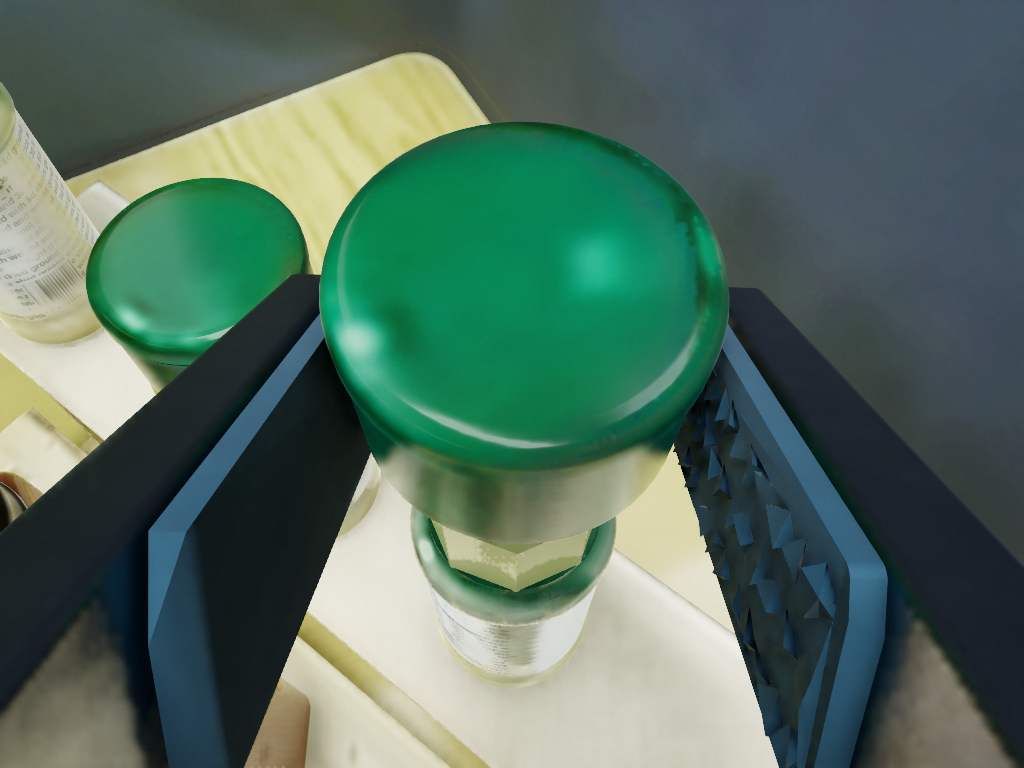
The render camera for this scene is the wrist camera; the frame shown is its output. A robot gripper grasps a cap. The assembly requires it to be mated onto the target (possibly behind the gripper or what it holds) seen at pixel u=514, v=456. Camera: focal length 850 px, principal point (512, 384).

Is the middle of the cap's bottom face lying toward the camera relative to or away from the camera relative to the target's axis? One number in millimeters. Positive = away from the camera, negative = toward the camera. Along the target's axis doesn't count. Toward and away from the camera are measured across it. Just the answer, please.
-6
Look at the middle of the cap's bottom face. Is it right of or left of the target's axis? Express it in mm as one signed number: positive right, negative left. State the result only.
1
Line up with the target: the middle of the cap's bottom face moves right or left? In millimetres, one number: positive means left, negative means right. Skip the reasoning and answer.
1
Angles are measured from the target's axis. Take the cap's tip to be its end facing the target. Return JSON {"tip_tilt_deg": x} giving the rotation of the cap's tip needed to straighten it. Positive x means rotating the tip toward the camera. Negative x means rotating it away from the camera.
{"tip_tilt_deg": 2}
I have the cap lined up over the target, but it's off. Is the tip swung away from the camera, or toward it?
Away from the camera.
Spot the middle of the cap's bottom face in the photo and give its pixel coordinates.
(519, 390)
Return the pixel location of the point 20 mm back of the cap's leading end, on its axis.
(524, 288)
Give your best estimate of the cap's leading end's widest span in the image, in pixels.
318 px
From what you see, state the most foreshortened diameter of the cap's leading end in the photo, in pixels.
284 px
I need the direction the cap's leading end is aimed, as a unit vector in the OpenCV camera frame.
[-0.01, 0.45, 0.89]
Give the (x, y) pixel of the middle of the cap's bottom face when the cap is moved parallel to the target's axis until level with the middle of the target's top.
(517, 496)
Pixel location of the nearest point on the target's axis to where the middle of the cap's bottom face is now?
(515, 342)
